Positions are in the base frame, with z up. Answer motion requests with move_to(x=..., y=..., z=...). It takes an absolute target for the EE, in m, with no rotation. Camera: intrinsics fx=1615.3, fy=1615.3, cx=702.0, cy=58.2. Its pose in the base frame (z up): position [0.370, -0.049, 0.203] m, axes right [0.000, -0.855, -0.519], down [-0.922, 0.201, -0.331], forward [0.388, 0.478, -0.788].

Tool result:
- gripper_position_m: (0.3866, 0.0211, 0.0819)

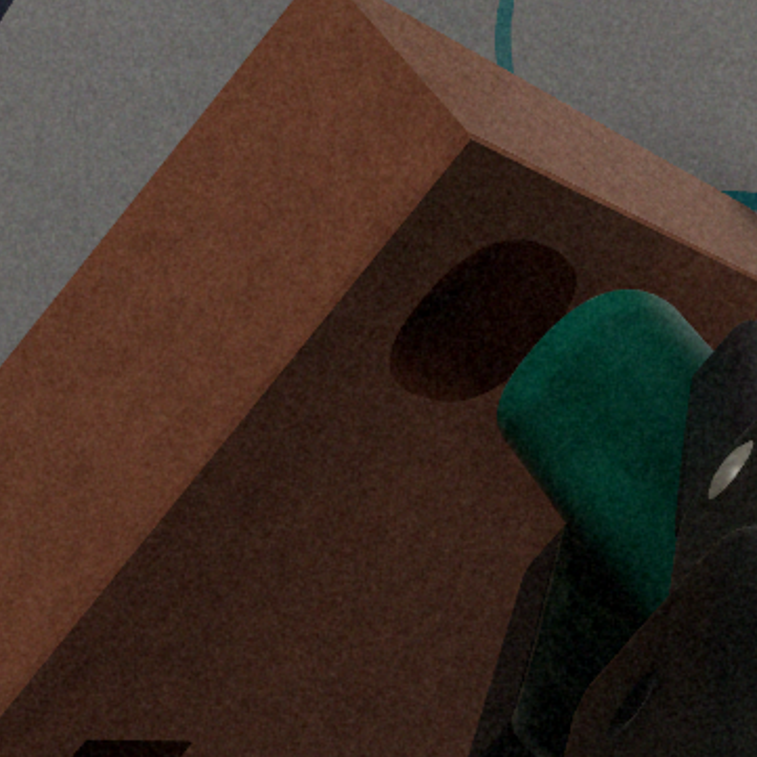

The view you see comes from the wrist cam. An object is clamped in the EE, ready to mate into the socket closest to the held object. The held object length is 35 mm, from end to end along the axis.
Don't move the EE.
move_to(x=0.3866, y=0.0211, z=0.0819)
